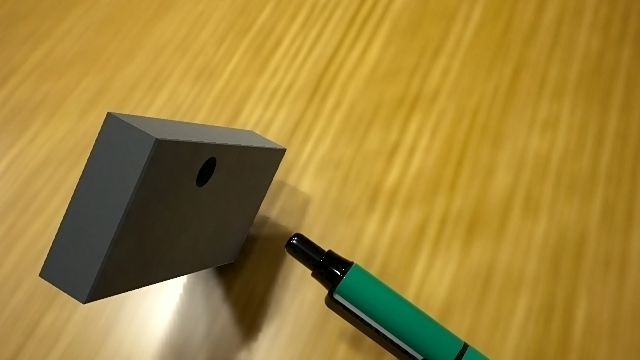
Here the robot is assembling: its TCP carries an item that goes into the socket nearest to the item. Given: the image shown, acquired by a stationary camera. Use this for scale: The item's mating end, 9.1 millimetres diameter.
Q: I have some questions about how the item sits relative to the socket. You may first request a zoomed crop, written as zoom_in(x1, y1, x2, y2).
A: zoom_in(90, 60, 370, 340)
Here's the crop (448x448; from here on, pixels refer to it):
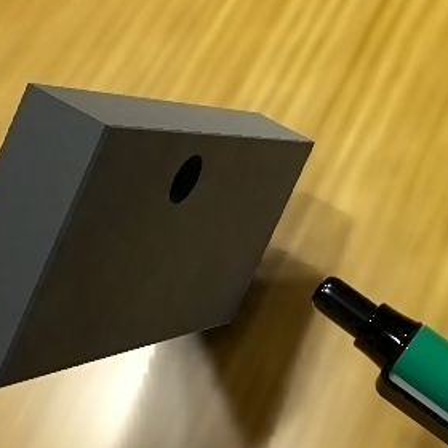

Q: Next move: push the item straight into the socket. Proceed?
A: No. Swing the item's rear end 7° toward the top of the picture and 7° toward the viewer, pivoting on its leading end. Move the item 5.3 mm toward the top of the picture and 2.9 mm toward the viewer. Then push it straight in.

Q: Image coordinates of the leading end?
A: (318, 287)

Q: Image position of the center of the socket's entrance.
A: (186, 179)

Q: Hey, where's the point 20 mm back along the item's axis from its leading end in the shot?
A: (413, 356)

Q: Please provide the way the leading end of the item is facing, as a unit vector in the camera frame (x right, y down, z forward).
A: [-0.81, -0.57, 0.15]

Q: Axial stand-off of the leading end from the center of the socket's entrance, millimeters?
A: 29.8 mm

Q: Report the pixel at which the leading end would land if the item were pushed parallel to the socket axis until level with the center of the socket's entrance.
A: (176, 209)
